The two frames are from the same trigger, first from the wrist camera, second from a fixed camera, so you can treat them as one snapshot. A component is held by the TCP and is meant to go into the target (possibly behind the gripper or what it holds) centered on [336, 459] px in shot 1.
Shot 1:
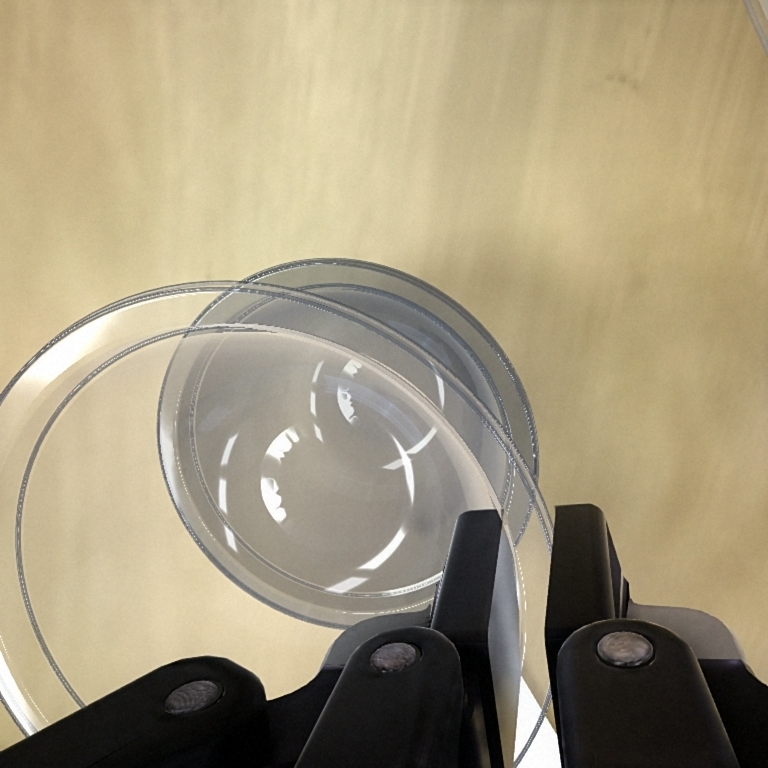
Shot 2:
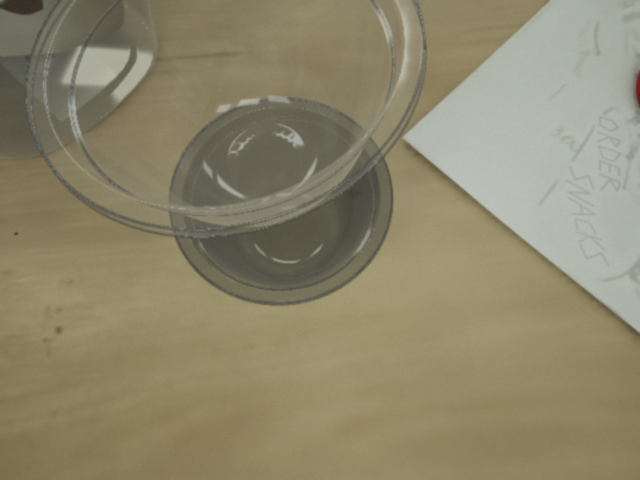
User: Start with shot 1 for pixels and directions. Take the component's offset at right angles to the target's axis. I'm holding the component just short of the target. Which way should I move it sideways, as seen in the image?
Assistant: Left.
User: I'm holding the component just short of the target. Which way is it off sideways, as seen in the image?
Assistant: Right.
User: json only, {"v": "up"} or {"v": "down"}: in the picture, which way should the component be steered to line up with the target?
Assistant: {"v": "down"}
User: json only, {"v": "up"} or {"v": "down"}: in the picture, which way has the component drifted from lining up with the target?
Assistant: {"v": "up"}
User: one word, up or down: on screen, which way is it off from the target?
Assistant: up
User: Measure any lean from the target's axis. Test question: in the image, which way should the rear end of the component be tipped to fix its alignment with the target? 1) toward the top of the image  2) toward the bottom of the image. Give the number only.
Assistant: 2
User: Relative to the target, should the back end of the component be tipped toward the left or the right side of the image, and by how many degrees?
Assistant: Toward the left side, 2 degrees
